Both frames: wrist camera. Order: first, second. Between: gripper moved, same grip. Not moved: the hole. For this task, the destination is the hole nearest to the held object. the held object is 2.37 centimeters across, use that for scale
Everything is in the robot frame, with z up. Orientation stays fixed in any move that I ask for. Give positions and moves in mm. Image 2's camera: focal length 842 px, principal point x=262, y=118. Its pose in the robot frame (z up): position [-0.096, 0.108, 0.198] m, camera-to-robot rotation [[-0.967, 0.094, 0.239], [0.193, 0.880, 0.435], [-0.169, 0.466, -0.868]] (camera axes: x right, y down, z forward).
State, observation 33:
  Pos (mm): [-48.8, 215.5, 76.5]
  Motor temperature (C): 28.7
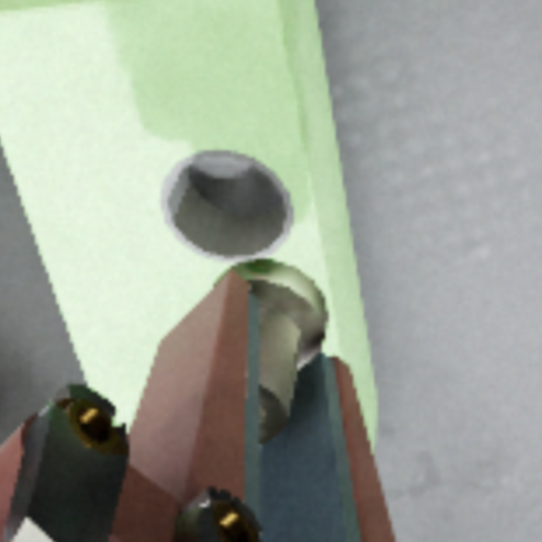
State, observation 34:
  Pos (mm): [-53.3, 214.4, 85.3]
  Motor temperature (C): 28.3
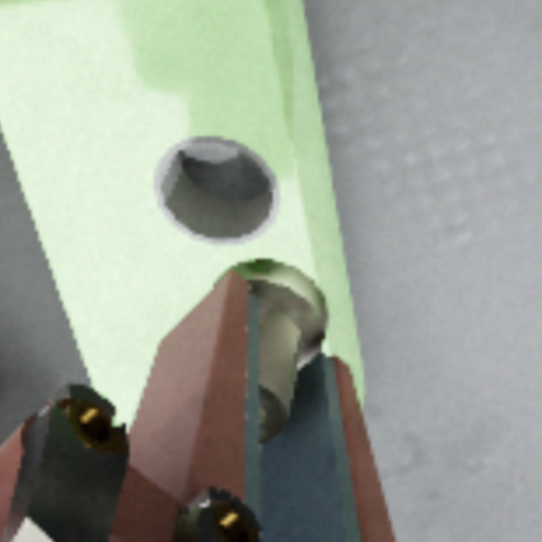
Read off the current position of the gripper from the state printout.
[-53.3, 214.4, 85.3]
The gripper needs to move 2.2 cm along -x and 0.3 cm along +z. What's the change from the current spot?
[-22.0, 0.0, 3.0]
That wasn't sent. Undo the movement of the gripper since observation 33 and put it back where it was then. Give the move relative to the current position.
[4.5, 1.1, -8.8]
